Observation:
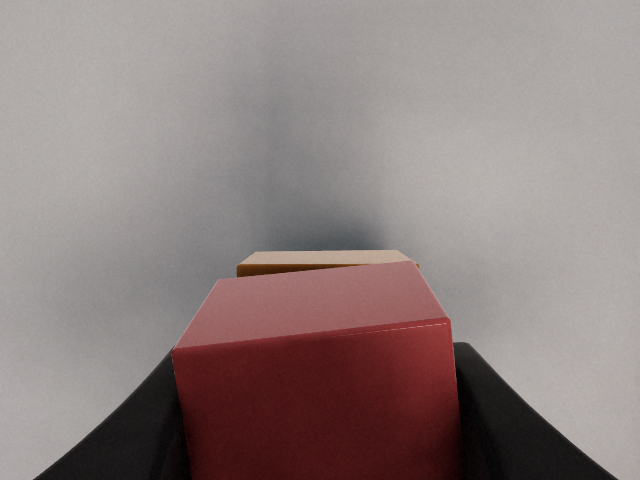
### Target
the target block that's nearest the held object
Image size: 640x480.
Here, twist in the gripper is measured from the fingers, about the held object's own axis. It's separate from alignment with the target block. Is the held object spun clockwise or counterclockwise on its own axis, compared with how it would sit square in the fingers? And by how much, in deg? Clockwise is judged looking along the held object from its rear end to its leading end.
7.9 deg counterclockwise
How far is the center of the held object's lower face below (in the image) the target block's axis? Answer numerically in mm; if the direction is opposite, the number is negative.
-0.4
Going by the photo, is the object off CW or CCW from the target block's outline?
It's off 6.6° CCW.
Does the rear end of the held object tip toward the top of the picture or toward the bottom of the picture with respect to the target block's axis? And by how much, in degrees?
7.1 deg down
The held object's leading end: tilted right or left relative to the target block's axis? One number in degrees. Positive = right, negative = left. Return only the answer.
0.5
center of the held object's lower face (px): (326, 362)
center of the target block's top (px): (328, 354)
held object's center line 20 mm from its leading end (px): (327, 403)
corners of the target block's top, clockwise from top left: (234, 263), (421, 262), (420, 444), (237, 445)
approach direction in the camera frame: [0.00, -0.06, 1.00]
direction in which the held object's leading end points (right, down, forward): [0.01, -0.18, 0.98]
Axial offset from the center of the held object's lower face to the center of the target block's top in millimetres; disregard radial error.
Can't tell exactly when looking along the axis: about 1 to 17 mm. A look from the side would settle it.
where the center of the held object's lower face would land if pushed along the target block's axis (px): (326, 353)
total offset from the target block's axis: 0.6 mm
